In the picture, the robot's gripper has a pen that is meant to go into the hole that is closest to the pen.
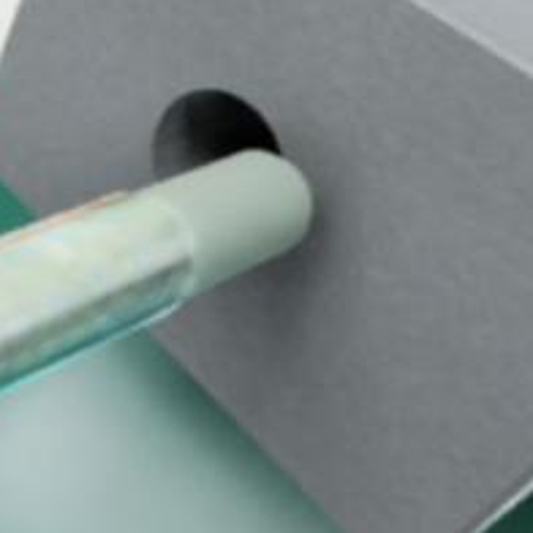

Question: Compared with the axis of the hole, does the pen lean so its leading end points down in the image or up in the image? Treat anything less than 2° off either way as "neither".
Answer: neither
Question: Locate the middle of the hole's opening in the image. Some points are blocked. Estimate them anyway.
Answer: (214, 165)
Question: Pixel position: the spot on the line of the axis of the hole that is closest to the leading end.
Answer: (191, 173)
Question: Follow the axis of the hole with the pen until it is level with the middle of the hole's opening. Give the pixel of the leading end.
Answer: (293, 188)
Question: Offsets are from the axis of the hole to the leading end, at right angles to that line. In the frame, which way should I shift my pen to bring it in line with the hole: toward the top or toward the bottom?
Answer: top
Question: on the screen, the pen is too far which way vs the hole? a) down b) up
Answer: a
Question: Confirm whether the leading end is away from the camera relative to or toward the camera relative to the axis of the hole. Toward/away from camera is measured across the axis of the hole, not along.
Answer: toward
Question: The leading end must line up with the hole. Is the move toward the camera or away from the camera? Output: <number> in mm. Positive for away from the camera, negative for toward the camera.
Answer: 7.5
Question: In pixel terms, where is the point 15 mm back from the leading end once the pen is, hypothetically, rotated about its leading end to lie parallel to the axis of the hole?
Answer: (163, 238)
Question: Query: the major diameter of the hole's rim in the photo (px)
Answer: 155 px
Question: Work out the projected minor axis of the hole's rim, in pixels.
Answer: 126 px
